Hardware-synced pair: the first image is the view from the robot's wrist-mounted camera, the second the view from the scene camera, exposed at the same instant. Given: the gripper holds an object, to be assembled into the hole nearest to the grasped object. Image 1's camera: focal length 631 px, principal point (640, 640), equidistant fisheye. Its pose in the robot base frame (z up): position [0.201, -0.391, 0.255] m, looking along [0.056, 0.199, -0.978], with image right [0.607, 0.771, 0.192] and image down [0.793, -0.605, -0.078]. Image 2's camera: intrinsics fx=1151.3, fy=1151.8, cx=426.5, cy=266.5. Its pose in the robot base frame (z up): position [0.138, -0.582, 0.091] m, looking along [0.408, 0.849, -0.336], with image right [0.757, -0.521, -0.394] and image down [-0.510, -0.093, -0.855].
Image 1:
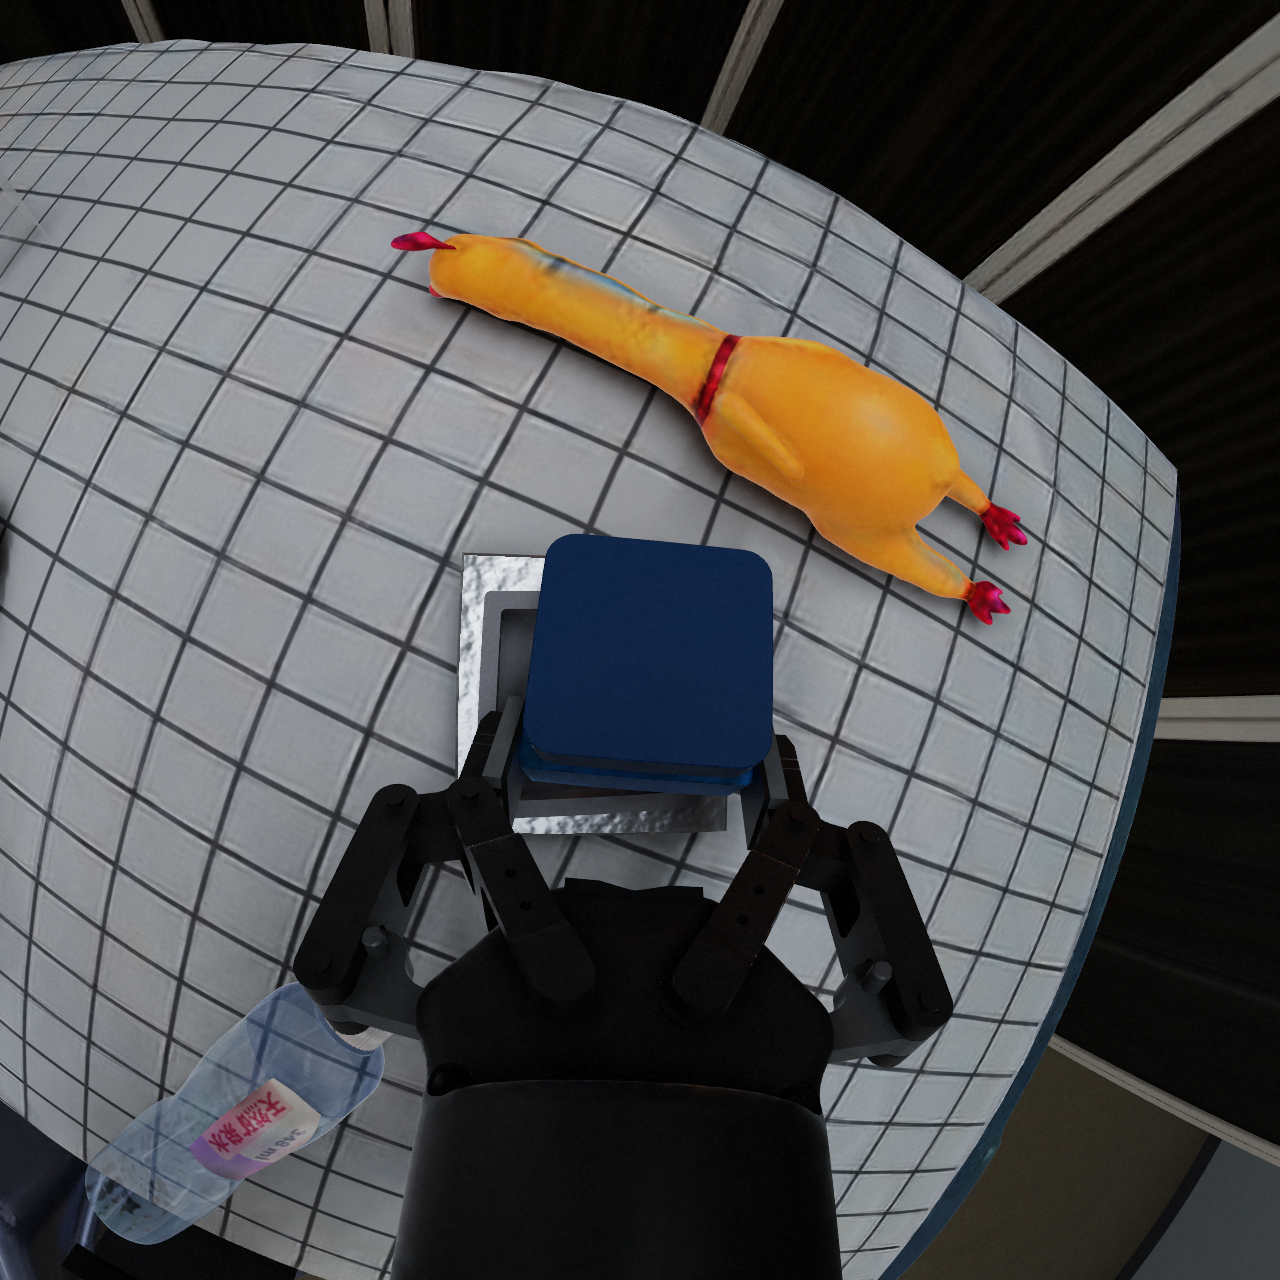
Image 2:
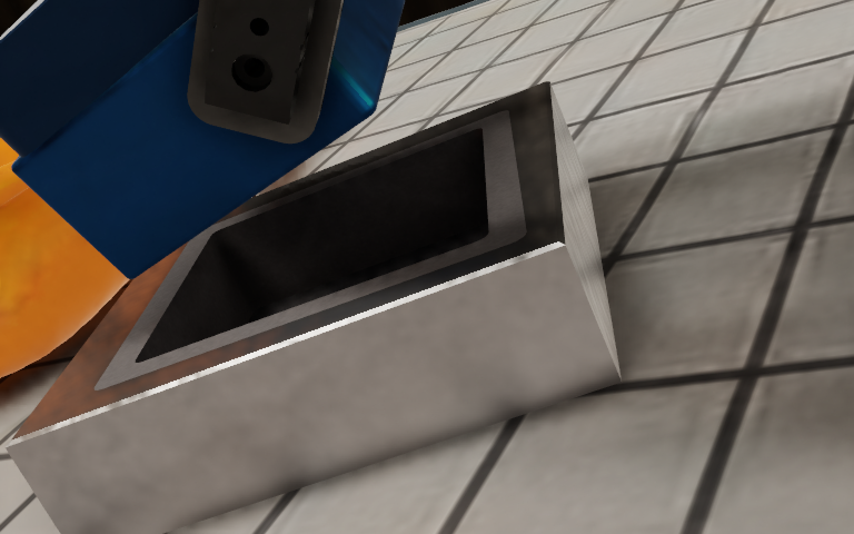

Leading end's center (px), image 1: (642, 694)
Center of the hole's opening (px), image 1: (589, 704)
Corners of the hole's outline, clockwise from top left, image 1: (497, 603), (683, 610), (680, 799), (493, 799)
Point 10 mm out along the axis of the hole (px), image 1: (593, 704)
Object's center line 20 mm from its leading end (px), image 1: (646, 677)
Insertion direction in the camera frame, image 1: [-0.19, 0.08, 0.98]
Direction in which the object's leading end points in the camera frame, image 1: [-0.06, 0.34, 0.94]
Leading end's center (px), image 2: (278, 127)
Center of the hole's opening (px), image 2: (327, 234)
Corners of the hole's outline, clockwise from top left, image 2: (214, 231), (494, 121), (485, 237), (121, 372)
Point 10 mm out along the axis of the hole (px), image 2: (305, 190)
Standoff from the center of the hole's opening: 21.0 mm
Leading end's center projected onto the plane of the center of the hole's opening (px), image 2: (321, 214)
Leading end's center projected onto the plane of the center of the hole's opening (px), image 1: (630, 694)
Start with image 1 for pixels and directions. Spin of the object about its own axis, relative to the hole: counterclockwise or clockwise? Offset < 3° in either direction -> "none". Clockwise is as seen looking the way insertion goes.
Clockwise
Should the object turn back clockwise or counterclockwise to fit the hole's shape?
counterclockwise
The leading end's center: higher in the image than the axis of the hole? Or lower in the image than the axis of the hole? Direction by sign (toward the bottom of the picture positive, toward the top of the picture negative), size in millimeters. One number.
-3.7
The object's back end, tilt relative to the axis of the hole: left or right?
Left
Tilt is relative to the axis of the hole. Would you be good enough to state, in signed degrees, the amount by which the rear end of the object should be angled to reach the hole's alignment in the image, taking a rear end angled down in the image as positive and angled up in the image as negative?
+15°
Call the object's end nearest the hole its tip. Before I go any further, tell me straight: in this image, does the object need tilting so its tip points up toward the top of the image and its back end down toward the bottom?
Yes
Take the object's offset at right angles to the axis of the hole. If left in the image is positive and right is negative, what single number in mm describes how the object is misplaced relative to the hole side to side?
-15.2 mm
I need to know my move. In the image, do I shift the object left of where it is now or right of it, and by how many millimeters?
Left of it, 15.2 mm
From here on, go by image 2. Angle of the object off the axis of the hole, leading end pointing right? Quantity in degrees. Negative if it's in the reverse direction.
17
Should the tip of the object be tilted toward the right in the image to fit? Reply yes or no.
no
